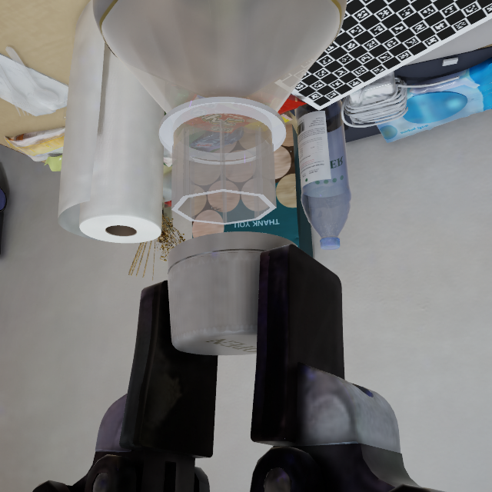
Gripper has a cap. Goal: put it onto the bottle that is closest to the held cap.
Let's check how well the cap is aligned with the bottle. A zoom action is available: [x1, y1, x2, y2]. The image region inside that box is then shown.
[130, 180, 390, 440]
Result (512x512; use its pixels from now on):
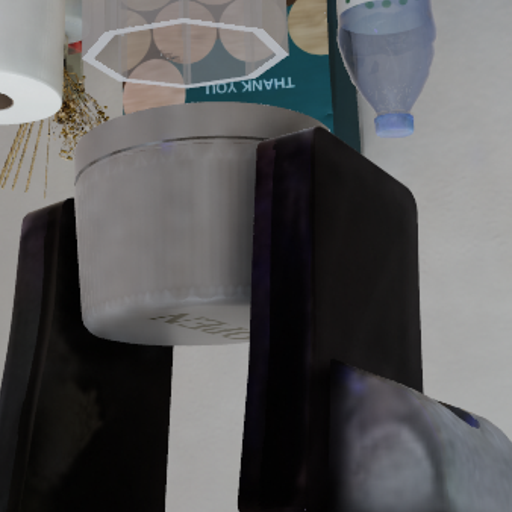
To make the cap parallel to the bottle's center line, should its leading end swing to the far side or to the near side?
Near side
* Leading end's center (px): (204, 150)
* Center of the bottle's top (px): (185, 56)
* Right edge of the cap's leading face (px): (334, 144)
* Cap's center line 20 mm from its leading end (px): (212, 317)
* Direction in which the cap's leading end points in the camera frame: [-0.05, -0.94, 0.34]
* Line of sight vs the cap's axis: 71°
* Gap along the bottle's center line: 12.8 mm
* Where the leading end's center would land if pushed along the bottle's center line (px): (202, 49)
